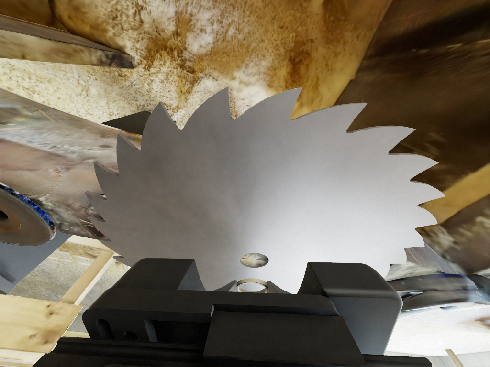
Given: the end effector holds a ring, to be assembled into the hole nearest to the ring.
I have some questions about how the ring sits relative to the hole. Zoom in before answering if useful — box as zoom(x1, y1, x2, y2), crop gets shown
zoom(190, 230, 290, 330)
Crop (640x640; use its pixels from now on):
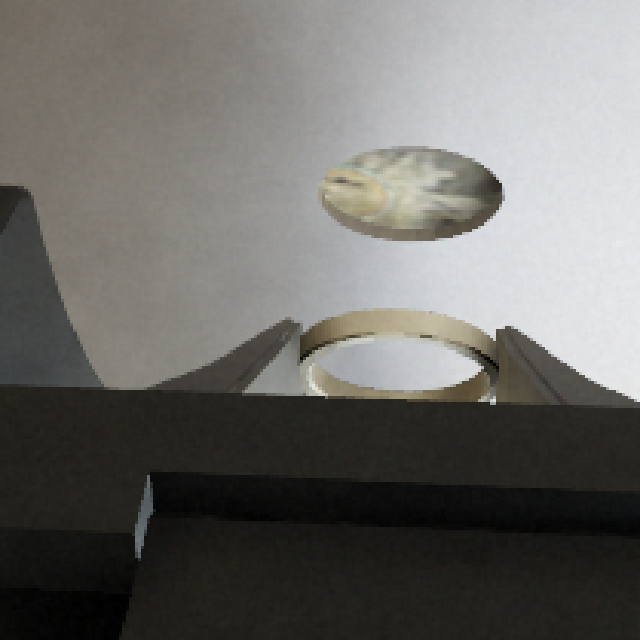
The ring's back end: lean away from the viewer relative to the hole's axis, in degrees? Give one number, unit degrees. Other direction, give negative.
-1
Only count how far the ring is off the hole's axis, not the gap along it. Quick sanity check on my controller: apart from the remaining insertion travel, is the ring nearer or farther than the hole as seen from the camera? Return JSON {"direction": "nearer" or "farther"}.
{"direction": "farther"}
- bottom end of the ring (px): [398, 355]
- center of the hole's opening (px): [410, 196]
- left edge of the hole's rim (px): [317, 196]
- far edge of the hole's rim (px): [411, 241]
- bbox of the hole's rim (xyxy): [318, 147, 504, 241]
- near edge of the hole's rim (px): [410, 146]
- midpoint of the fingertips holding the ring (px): [394, 349]
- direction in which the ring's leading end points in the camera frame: [0.04, -0.56, 0.83]
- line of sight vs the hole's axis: 63 deg
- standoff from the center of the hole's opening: 21.5 mm
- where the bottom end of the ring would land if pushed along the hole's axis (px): [396, 207]
